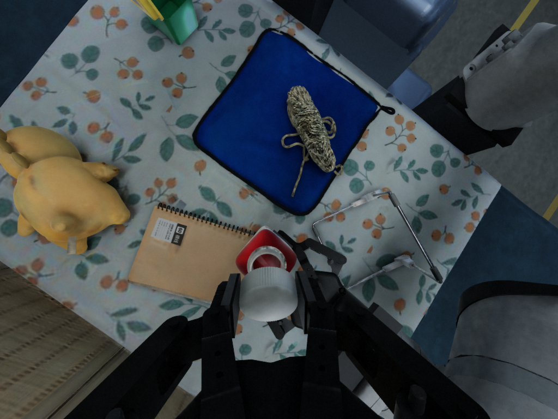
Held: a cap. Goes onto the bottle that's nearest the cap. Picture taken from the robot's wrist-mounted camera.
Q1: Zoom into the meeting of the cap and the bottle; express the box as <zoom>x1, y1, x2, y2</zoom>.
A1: <zoom>220, 230, 320, 330</zoom>
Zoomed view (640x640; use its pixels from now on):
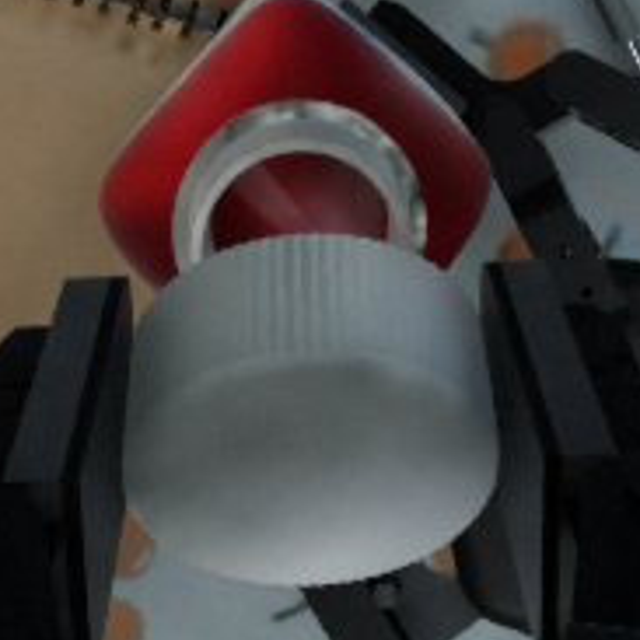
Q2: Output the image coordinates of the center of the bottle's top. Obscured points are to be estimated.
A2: (301,251)
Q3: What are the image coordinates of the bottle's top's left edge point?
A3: (187,253)
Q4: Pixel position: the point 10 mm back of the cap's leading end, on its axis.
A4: (310,430)
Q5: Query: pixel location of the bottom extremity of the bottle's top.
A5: (300,366)
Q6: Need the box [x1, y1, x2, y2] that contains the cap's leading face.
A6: [131, 231, 484, 462]
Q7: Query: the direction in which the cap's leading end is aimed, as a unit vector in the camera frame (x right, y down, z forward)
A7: [-0.06, -0.54, 0.84]
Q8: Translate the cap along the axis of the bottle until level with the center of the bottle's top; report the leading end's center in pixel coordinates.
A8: (302,262)
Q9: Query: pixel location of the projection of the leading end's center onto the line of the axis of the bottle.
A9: (307,339)
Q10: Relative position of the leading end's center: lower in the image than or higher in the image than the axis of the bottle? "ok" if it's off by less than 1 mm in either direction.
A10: lower
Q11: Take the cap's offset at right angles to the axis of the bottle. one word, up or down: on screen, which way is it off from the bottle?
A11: down
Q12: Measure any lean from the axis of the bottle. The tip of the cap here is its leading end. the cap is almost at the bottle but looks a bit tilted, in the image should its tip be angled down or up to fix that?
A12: its tip should be angled down.
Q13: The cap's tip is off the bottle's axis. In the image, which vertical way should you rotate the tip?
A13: Down
